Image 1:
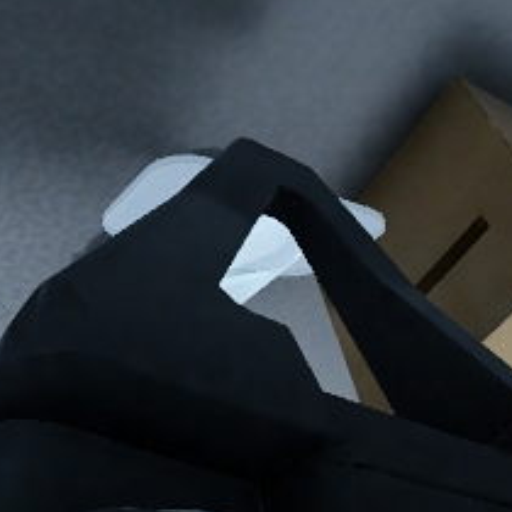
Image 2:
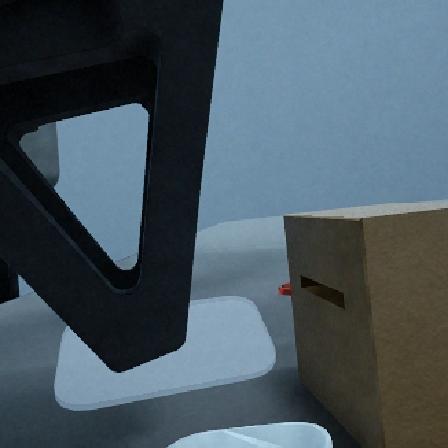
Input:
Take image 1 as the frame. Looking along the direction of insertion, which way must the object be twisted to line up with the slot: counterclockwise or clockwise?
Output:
counterclockwise

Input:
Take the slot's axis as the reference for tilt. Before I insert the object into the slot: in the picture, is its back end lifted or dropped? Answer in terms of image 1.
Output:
Dropped

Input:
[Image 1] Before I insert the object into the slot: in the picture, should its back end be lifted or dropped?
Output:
Lifted

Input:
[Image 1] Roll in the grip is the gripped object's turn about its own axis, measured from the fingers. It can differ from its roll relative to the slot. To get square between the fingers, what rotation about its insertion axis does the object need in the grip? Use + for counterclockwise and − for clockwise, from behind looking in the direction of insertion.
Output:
22.5°

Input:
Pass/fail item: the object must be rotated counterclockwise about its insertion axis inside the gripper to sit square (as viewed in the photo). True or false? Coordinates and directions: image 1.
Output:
True

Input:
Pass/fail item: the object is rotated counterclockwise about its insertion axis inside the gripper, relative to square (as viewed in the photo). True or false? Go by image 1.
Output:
False

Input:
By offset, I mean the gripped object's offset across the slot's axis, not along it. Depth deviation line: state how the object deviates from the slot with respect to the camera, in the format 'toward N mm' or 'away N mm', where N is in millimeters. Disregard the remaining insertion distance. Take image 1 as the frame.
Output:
away 7.8 mm

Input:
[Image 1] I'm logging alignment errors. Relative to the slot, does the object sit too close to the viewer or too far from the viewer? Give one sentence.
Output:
It sits too far from the viewer.

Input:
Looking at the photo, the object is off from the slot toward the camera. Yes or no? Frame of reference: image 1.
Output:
No
